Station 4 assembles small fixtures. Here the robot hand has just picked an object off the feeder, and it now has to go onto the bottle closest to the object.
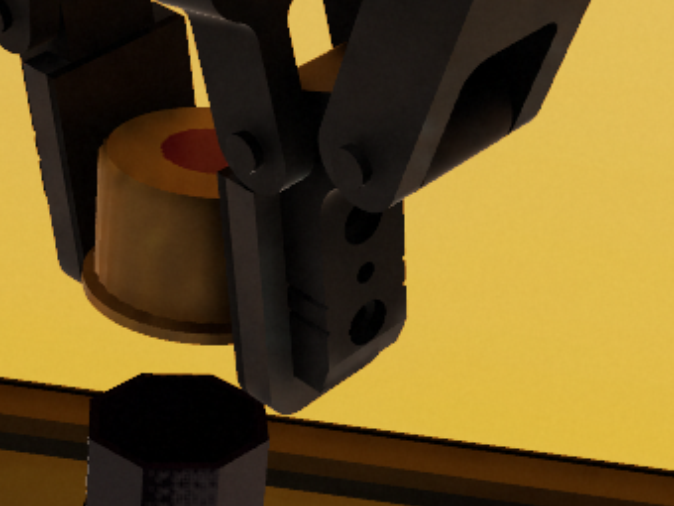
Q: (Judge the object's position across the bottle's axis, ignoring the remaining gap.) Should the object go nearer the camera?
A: Yes
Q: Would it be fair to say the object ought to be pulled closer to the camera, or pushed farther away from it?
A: pulled
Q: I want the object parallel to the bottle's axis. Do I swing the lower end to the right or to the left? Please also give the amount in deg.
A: 0°
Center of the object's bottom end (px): [206, 282]
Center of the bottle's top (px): [179, 418]
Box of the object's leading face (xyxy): [82, 227, 327, 345]
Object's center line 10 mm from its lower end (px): [210, 217]
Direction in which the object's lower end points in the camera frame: [-0.13, 0.89, 0.43]
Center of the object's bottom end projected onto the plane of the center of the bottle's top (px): [197, 408]
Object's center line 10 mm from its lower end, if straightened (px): [210, 217]
